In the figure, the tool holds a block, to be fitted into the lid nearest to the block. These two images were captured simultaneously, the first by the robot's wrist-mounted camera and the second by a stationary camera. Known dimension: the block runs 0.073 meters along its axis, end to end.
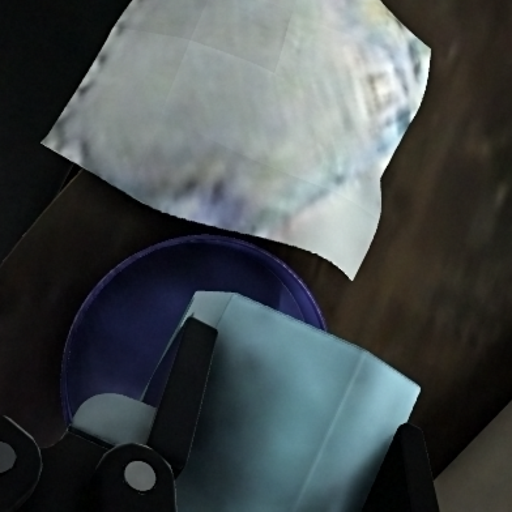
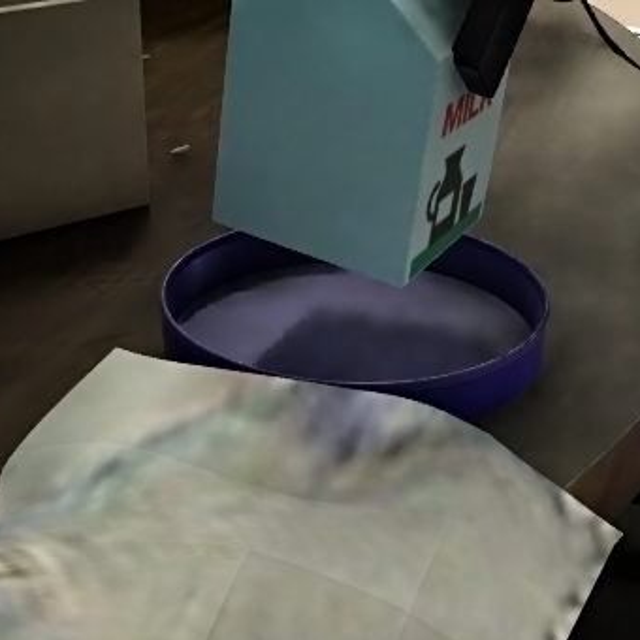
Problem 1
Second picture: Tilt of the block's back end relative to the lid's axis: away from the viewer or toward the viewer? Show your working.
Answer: If it were straight, the block would be seen about 66° from end-on
It's seen about 65° from end-on
Its back end leans 66 - 65 = 1° toward the viewer, so its leading end points away from the viewer
Answer: Toward

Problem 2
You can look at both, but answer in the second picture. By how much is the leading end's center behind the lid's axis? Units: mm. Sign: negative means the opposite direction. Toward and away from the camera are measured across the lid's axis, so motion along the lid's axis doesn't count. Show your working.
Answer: The second picture: leading end at x=352, y=220, lid at x=359, y=291
The first picture: leading end at x=228, y=398, lid at x=208, y=374
Let g be the gap along the axis, d the offset away from the second picture's camera, and s the offset to the right in the second picture
s ≈ -1.8 mm
In the second picture it looks 17.3 mm out along the axis: 0.9 g + 0.44 d = 17.3
In the first picture it looks 2.6 mm across the axis (down is positive): 0.86 d + 0.51 s = 2.6
Solving: g = 17.2 mm, d = 4.1 mm
Answer: +4.1

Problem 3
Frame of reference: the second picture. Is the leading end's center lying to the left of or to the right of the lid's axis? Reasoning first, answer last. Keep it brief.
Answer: Leading end at x=352, y=220, lid at x=359, y=291
Gap along the axis ≈ 17.3 mm
Pushed straight in, it lands at x=351, y=284
Its miss has a component of 7.5 px to the left
Scale that way ≈ 4.13 px/mm
Offset = 7.5 / 4.13 = 1.8 mm
Answer: Left

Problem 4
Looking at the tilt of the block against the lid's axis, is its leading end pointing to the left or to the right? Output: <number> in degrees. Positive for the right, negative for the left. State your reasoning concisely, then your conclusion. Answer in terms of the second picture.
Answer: Leading end at x=352, y=220
50 mm back along its center line: x=386, y=25
If it were straight, that would be at x=355, y=19
The difference has a component of 31.0 px to the right
At about 4.46 px/mm, that's 31.0 / 4.46 = 7.0 mm
Its back end leans asin(7.0 / 50) = 8° that way, so its leading end points to the left
Answer: -8

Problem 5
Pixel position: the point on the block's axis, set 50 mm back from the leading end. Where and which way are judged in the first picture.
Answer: x=267, y=439

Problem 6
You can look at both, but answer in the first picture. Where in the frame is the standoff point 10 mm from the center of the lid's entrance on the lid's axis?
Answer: x=216, y=380

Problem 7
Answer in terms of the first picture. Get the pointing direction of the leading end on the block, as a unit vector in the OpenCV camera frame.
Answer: [-0.20, 0.07, 0.98]

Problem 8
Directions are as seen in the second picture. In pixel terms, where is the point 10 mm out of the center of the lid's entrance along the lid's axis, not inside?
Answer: x=359, y=254

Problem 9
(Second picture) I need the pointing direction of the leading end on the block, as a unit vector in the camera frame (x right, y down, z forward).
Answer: [-0.26, 0.84, 0.48]

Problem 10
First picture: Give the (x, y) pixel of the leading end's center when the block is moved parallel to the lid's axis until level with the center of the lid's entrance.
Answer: x=212, y=387
